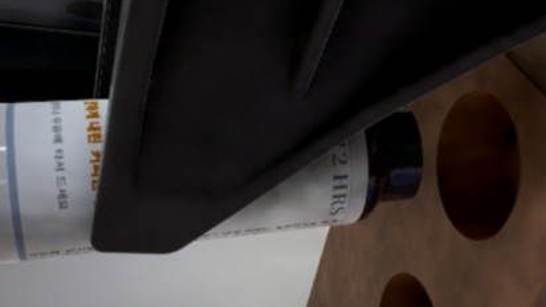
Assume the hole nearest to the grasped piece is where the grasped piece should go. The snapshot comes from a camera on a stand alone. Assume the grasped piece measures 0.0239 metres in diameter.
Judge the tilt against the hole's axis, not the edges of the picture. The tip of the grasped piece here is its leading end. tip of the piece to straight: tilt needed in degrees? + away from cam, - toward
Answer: +6°

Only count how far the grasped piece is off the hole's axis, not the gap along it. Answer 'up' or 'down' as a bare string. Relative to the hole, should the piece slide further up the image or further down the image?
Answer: down

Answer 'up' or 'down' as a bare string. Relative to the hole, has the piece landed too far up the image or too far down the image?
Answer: up

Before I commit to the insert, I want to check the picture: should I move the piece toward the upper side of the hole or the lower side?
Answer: Move it toward the lower side in the picture.

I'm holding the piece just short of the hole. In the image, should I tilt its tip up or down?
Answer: Down

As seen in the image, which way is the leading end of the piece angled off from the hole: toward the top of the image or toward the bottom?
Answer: top

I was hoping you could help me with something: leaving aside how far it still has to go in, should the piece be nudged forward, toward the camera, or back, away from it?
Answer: forward

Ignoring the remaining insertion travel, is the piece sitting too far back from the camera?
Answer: Yes.

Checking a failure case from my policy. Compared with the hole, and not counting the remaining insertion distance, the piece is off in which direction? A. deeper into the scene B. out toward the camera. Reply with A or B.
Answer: A
